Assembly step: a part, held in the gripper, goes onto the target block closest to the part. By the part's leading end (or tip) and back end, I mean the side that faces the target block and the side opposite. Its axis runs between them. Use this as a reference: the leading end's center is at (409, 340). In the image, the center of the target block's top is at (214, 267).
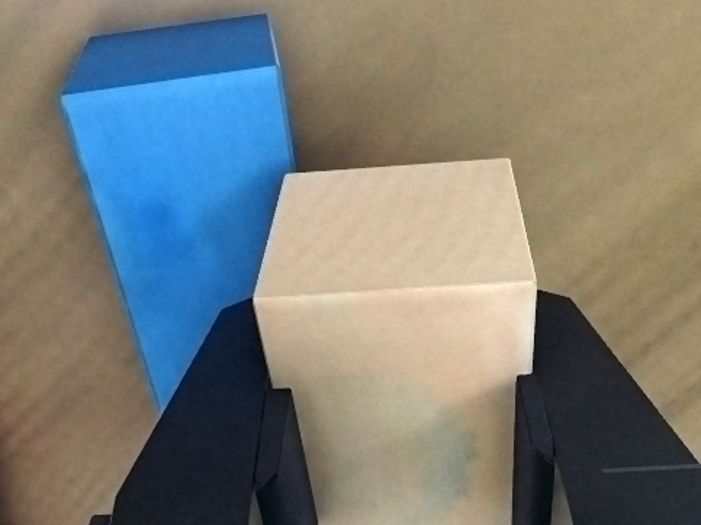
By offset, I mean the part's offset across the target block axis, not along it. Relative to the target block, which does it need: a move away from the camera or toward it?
toward
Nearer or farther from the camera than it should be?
farther
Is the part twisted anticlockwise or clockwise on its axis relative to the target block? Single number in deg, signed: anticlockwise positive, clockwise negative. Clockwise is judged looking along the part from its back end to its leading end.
0
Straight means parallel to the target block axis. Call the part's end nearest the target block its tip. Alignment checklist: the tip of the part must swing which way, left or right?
left
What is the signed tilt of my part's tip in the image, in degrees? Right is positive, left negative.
11°
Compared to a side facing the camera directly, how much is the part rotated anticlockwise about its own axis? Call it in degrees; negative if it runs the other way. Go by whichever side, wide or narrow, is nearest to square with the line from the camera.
+2
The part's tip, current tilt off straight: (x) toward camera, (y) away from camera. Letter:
x
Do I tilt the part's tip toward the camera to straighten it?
No.
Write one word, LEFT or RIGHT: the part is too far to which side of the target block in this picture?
RIGHT
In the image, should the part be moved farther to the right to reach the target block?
No
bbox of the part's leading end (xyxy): [284, 155, 509, 474]
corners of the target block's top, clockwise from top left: (55, 93), (282, 63), (331, 396), (161, 426)
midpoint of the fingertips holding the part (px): (404, 346)
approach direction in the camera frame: [-0.16, -0.55, 0.82]
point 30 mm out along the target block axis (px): (214, 391)
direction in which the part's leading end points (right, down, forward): [0.02, -0.61, 0.79]
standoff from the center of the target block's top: 9.6 mm
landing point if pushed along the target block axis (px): (397, 306)
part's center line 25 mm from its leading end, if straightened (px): (448, 452)
